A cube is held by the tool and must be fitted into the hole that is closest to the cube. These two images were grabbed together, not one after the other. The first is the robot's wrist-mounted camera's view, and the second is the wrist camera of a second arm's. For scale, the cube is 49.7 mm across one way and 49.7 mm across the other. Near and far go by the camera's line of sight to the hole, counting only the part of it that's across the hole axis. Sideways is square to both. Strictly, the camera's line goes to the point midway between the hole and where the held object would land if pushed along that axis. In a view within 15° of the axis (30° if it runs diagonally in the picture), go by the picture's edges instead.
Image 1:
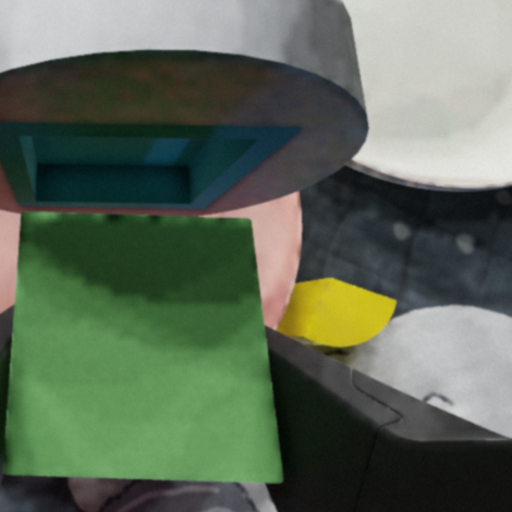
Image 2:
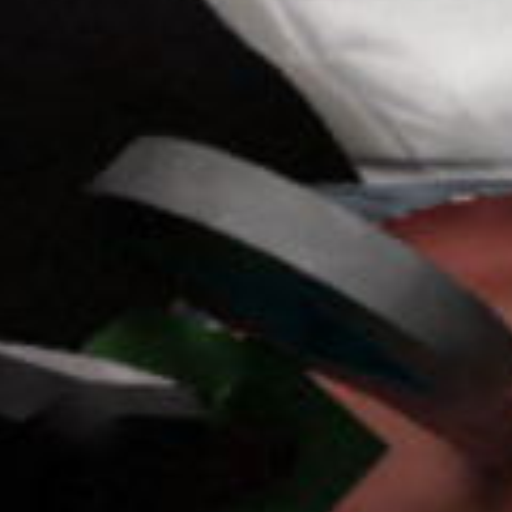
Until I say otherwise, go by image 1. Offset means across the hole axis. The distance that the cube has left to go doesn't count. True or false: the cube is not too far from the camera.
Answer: False
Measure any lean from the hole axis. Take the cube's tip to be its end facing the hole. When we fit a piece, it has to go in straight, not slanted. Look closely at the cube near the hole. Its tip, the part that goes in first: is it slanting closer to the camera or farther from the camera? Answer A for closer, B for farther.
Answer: B
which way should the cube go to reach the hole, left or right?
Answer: right
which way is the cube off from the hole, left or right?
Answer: left
